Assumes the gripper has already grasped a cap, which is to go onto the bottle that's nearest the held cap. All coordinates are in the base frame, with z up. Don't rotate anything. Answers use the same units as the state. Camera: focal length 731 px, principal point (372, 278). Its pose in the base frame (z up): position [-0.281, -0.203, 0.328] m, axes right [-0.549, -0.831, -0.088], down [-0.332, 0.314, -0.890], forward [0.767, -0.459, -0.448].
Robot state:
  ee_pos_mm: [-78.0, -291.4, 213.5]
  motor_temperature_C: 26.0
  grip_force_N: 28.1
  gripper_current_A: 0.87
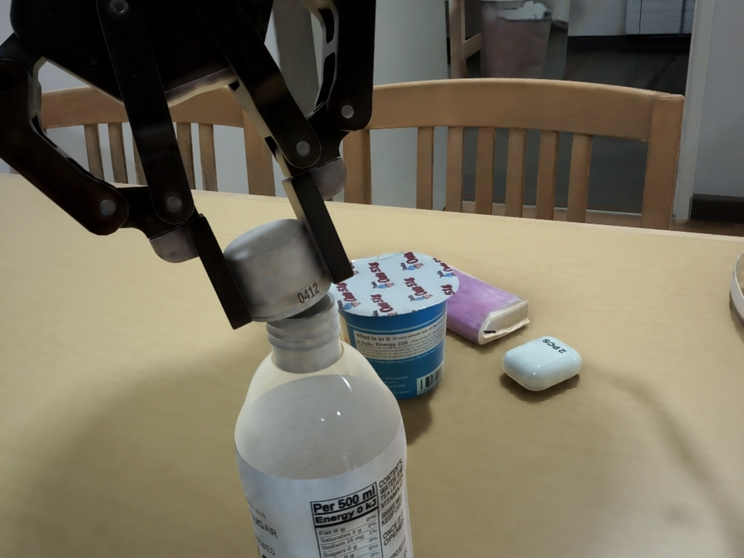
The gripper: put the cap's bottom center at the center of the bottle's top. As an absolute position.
[-76.1, -296.5, 208.1]
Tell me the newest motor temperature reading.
26.0 C
